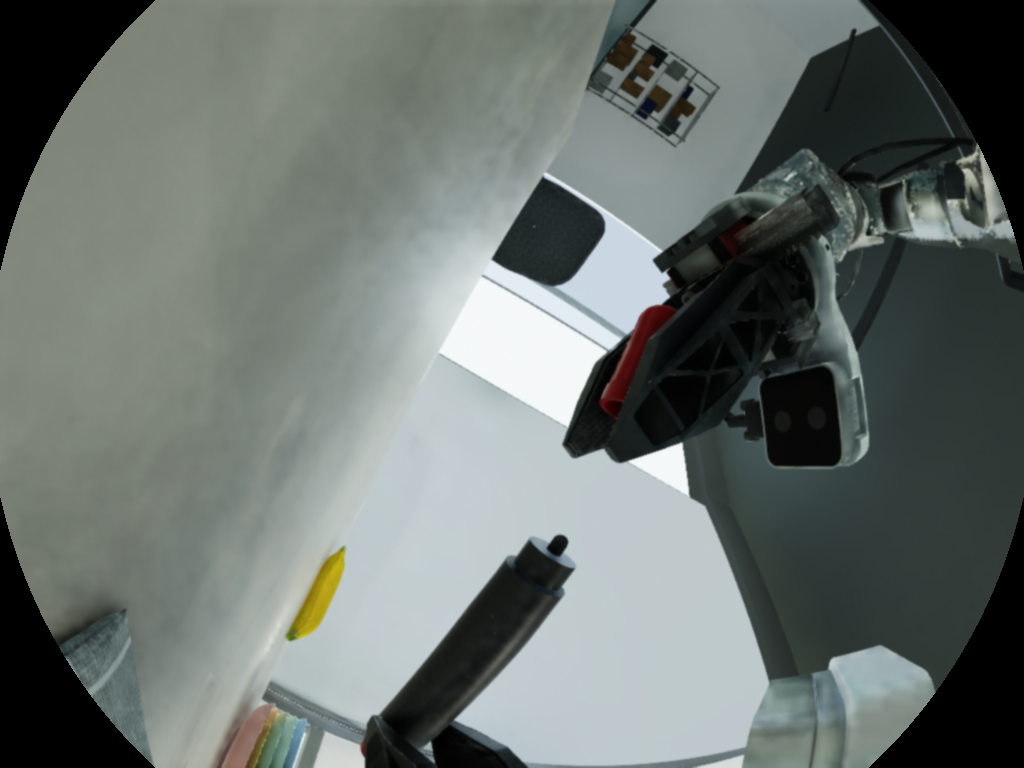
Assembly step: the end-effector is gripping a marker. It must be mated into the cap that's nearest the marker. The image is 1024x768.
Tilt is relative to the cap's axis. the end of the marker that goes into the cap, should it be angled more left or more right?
left
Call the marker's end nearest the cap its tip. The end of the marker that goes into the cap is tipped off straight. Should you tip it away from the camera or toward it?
away
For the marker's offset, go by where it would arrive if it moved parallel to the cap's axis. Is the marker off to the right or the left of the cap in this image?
The left
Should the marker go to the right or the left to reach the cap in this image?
The right
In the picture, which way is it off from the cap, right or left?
left
